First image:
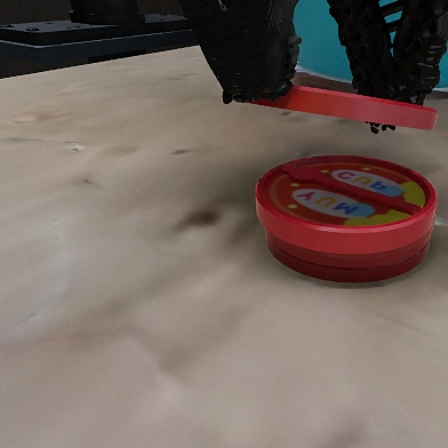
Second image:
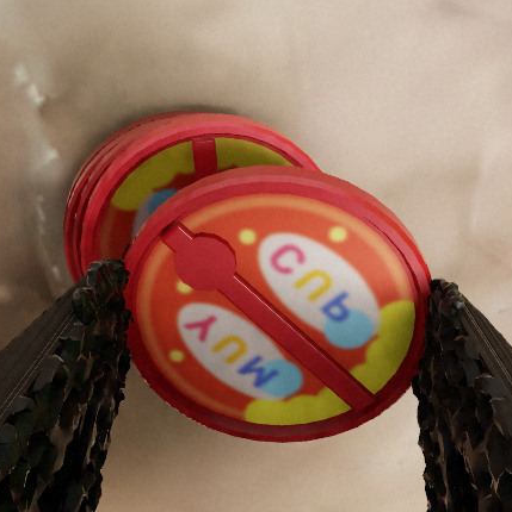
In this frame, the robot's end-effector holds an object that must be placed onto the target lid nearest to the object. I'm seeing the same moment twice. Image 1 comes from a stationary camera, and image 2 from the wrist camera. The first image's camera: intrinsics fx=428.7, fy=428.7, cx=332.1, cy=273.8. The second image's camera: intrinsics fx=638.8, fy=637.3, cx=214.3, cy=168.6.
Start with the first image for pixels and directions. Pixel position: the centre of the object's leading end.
(330, 114)
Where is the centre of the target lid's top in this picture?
(346, 185)
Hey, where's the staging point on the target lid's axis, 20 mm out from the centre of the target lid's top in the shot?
(350, 110)
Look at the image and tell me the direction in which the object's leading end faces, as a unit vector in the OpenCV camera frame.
[-0.14, 0.92, 0.36]
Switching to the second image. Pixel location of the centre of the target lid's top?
(214, 249)
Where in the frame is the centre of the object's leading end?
(272, 307)
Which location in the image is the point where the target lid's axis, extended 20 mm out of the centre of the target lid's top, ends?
(233, 304)
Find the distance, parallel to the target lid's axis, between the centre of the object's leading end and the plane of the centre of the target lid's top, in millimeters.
20.1 mm
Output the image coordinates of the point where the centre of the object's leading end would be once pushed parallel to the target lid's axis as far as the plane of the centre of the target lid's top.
(248, 253)
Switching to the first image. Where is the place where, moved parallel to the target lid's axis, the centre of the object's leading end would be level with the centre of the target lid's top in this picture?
(328, 191)
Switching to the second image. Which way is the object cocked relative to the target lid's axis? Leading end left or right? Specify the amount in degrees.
15° right
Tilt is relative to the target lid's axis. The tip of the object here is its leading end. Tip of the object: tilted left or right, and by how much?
Right by 15°
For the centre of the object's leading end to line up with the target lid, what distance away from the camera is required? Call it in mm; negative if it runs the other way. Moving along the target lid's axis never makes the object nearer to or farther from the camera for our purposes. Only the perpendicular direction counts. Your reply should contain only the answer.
-3.2
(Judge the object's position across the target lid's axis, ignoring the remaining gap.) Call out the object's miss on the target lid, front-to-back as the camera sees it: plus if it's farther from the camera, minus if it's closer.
+3.2 mm
